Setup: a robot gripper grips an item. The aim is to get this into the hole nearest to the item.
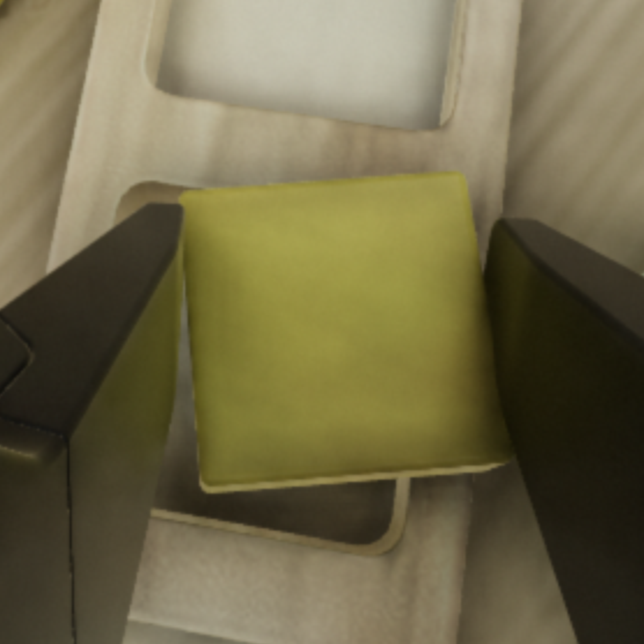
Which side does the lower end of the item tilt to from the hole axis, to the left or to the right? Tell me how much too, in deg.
Left, 3°
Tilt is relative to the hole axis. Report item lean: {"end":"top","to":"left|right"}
{"end":"top","to":"right"}
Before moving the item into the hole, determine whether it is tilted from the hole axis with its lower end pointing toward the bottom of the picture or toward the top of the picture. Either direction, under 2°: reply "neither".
Down
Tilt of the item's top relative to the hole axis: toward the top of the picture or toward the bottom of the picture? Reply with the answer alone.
Up
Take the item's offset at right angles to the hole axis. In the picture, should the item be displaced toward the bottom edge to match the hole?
Yes
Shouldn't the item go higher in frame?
No
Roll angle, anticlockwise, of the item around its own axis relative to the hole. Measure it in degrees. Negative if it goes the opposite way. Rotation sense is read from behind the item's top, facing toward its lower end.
+14
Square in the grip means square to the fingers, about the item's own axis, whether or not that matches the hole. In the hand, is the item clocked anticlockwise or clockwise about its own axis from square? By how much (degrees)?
Anticlockwise, 7°
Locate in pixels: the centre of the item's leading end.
(328, 340)
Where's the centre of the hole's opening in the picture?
(254, 359)
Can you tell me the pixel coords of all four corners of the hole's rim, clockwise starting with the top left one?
(122, 175), (442, 224), (401, 563), (58, 499)
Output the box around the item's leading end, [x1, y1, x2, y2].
[179, 200, 490, 494]
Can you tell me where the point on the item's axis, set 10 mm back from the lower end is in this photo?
(339, 319)
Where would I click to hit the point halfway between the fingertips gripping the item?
(322, 256)
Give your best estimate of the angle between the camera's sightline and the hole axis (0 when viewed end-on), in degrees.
5°
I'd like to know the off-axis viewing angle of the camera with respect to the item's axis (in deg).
14°
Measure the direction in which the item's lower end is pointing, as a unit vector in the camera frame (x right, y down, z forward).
[0.00, 0.34, 0.94]
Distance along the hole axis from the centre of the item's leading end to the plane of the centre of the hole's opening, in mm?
Can't tell exactly from nearly end-on: roughly 1 to 15 mm. A look from the side would help.
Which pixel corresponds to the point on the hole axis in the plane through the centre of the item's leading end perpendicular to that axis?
(254, 355)
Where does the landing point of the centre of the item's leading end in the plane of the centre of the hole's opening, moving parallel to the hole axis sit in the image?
(325, 344)
